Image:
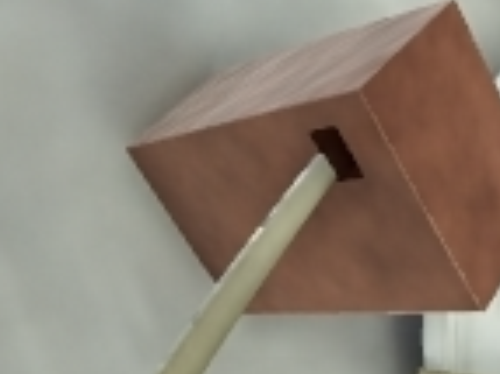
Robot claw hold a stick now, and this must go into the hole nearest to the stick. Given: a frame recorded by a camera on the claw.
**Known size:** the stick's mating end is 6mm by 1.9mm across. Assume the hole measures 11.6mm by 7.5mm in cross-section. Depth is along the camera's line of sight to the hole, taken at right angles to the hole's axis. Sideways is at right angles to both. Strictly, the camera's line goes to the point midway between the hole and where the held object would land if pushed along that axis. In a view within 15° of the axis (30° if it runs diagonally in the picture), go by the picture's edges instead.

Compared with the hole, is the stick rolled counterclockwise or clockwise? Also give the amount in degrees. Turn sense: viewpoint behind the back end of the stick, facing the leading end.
Unclear from this view: somewhere between 29° clockwise and 11° counterclockwise. I'd look again from closer, or from another side.

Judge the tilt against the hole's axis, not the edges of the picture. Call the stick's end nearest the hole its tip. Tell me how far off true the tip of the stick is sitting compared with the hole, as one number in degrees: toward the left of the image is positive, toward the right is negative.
6°

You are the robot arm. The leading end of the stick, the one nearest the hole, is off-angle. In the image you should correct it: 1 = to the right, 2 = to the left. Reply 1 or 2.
1

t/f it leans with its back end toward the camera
true

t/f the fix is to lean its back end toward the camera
false

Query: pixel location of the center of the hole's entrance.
(336, 154)

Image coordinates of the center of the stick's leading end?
(326, 166)

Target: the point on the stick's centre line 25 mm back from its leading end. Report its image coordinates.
(281, 238)

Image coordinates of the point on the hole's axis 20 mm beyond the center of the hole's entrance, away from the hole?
(274, 220)

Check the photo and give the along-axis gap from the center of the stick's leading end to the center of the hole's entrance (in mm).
3 mm

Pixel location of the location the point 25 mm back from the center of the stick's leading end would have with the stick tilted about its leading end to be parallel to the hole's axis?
(245, 252)

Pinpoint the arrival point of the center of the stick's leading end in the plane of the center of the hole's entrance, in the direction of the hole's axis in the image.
(335, 156)
